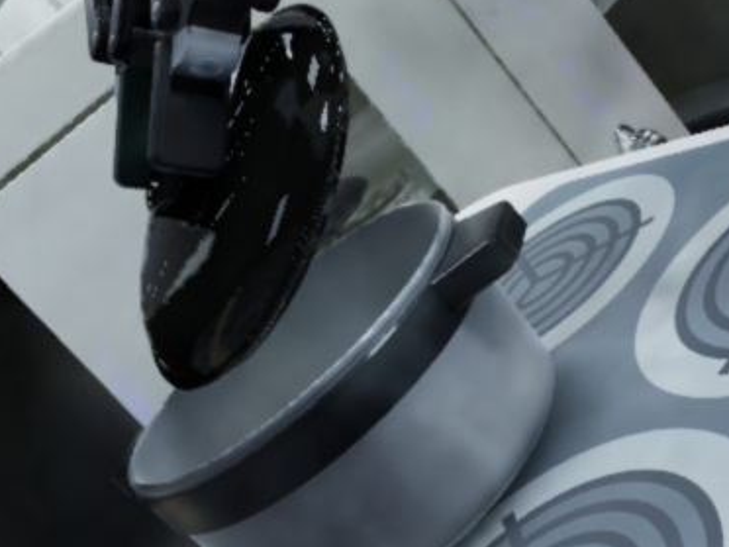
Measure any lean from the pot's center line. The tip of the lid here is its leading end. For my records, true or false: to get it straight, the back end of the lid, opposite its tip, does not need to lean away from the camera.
False

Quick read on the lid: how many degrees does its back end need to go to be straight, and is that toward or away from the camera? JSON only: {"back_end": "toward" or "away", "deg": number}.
{"back_end": "away", "deg": 16}

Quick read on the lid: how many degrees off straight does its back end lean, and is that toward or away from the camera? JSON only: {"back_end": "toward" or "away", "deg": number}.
{"back_end": "toward", "deg": 16}

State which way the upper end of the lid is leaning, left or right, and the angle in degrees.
Left, 28 degrees

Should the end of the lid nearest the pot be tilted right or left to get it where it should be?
left

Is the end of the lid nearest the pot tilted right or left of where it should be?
right

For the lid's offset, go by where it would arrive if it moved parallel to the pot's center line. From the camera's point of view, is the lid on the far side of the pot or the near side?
The far side

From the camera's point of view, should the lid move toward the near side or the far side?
Toward the near side.

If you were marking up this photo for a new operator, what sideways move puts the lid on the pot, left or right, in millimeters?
Left, 19.8 mm
